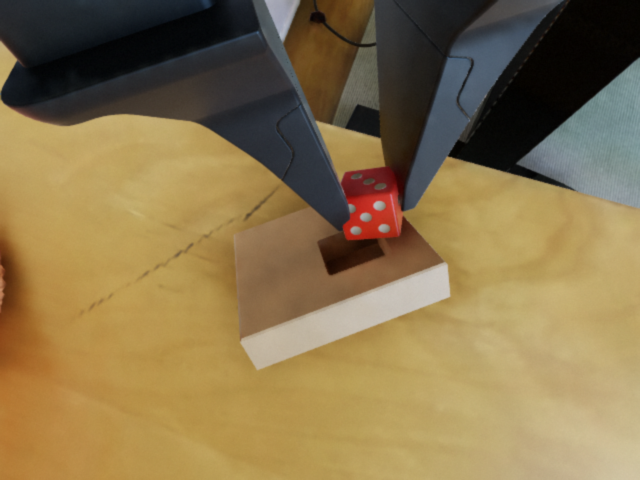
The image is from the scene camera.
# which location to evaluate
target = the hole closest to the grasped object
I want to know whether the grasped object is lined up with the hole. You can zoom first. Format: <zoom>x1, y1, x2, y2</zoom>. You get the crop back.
<zoom>290, 110, 480, 300</zoom>
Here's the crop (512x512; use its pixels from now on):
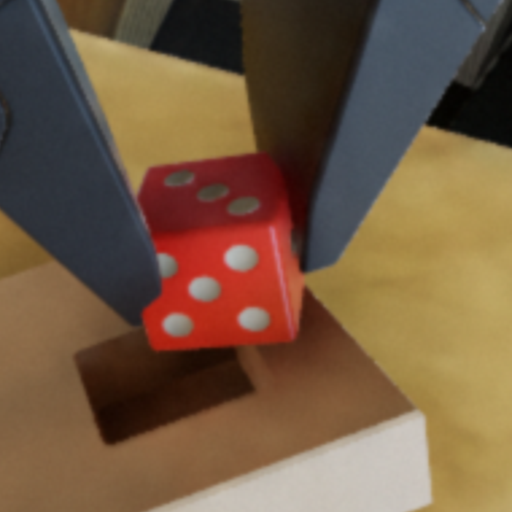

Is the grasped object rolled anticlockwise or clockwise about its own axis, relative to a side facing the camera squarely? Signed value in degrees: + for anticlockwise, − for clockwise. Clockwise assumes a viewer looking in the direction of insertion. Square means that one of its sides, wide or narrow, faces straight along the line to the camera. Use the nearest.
-12

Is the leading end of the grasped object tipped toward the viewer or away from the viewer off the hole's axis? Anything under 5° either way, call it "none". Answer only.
none

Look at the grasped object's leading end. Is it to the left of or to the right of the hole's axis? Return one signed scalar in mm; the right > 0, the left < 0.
8

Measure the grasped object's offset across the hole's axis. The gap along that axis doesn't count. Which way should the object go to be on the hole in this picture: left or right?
left

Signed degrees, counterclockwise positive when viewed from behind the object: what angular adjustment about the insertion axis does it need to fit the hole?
+26

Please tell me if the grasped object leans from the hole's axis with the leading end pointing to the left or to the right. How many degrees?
0°

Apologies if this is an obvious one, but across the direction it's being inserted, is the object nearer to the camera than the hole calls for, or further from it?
further

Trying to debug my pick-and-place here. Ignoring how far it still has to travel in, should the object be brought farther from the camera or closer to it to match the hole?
Closer

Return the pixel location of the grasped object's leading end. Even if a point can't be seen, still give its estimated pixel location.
[231, 306]

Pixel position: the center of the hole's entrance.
[168, 367]

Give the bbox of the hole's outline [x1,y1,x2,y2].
[67, 298, 283, 447]

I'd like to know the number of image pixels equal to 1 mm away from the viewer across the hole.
5.6

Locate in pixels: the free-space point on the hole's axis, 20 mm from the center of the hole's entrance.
[123, 204]

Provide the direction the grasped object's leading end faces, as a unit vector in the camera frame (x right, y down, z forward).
[0.25, 0.76, 0.59]

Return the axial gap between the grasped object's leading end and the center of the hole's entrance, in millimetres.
2 mm

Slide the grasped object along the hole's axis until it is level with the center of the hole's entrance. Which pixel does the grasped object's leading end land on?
[234, 321]
